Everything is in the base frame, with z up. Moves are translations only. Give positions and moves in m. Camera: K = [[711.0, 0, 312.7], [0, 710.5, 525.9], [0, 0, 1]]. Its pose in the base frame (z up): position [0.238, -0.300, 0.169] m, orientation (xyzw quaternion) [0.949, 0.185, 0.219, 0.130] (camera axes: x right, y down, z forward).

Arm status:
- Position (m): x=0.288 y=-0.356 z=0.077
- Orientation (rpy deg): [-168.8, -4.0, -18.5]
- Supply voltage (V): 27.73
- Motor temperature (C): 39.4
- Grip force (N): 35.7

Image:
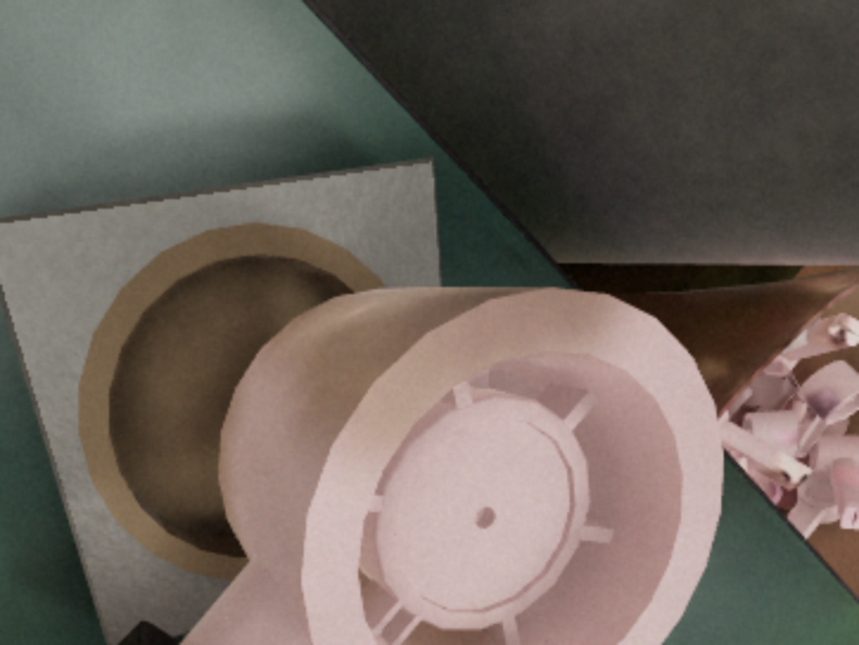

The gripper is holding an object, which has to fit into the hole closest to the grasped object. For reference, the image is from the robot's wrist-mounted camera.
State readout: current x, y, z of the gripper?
x=0.288 y=-0.356 z=0.077
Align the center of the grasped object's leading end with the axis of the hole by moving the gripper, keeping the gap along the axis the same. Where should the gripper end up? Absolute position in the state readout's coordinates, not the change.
x=0.276 y=-0.359 z=0.077
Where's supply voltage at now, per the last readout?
27.73 V
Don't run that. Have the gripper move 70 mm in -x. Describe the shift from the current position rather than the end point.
x=-0.070 y=0.000 z=0.000
